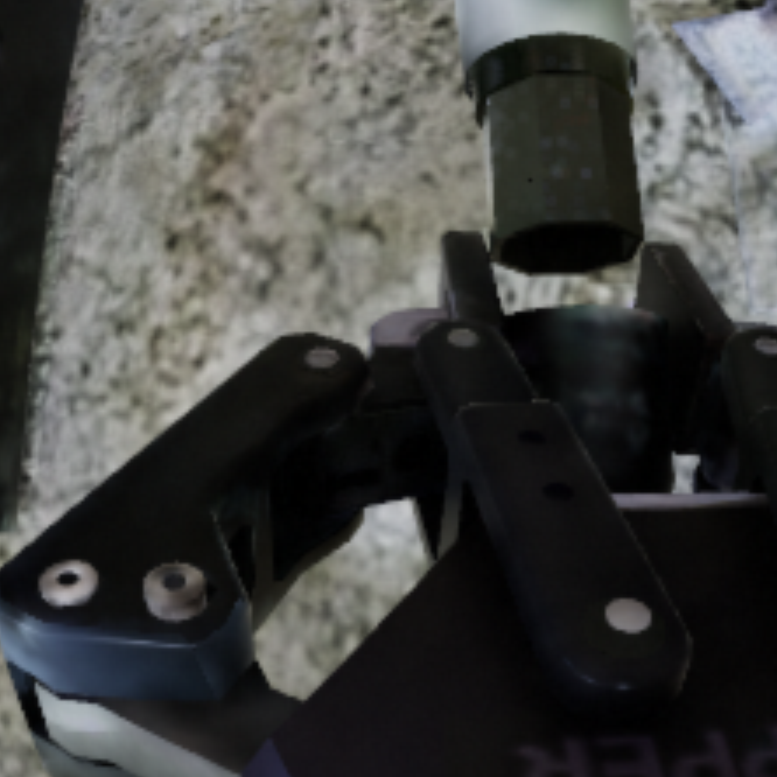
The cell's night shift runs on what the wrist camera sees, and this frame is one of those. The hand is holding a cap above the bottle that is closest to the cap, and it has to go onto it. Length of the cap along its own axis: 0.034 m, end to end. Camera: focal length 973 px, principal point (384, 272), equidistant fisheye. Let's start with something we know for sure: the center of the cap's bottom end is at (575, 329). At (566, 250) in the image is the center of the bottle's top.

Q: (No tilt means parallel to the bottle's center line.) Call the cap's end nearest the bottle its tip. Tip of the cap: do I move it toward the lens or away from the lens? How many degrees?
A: Away from the lens, 3°
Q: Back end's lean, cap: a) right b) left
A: b
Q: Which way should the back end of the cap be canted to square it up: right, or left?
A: It should be canted right.
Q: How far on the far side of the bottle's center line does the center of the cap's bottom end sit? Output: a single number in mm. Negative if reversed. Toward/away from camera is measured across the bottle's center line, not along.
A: 7.6
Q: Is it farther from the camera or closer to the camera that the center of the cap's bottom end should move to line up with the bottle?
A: Closer
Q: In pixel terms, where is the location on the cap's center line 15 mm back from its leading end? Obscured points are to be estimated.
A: (577, 420)
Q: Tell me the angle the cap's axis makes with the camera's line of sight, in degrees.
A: 76°
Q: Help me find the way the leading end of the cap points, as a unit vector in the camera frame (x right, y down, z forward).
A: [0.02, -0.95, 0.30]
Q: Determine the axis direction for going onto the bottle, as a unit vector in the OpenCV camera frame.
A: [0.00, -0.94, 0.35]
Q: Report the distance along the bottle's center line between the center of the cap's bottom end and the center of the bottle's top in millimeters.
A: 11.1 mm
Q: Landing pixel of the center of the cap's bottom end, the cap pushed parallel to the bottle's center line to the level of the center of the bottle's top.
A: (571, 266)
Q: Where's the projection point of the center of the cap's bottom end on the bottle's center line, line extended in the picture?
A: (570, 316)
